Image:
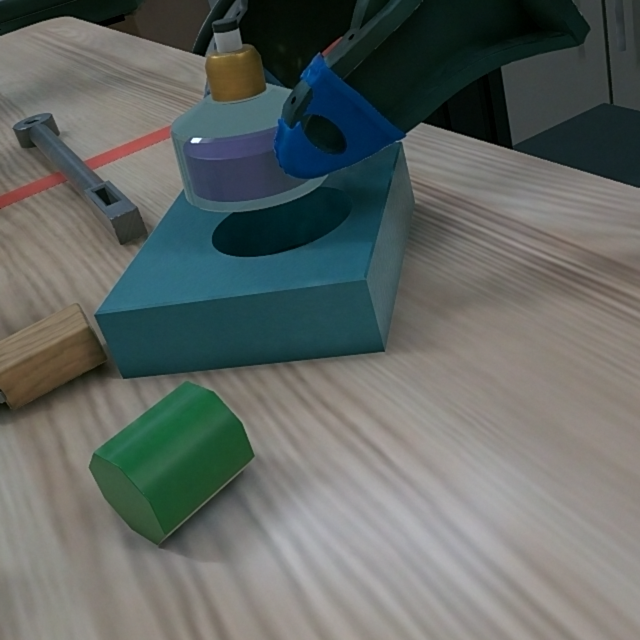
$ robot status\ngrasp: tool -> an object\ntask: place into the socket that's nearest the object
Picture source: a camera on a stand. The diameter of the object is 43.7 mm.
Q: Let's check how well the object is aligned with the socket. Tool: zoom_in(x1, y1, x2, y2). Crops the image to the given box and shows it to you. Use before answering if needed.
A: zoom_in(40, 0, 410, 370)
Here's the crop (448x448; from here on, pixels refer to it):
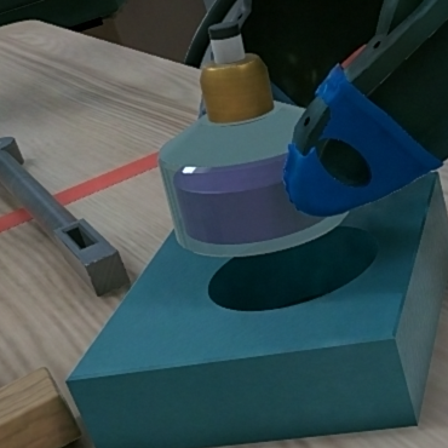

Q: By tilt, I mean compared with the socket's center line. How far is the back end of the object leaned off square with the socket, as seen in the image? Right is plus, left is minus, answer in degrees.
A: 6°

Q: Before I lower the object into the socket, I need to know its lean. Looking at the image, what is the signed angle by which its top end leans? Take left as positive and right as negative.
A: -6°

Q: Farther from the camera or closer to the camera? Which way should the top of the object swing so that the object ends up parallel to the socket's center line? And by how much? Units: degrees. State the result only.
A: 1° closer
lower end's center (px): (263, 222)
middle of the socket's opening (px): (292, 266)
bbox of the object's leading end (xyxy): [177, 191, 350, 258]
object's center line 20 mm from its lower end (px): (247, 144)
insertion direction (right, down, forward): [0.25, 0.83, 0.51]
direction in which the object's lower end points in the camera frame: [0.16, 0.86, 0.48]
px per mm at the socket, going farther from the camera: 1.6
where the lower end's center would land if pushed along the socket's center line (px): (279, 271)
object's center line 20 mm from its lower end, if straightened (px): (240, 147)
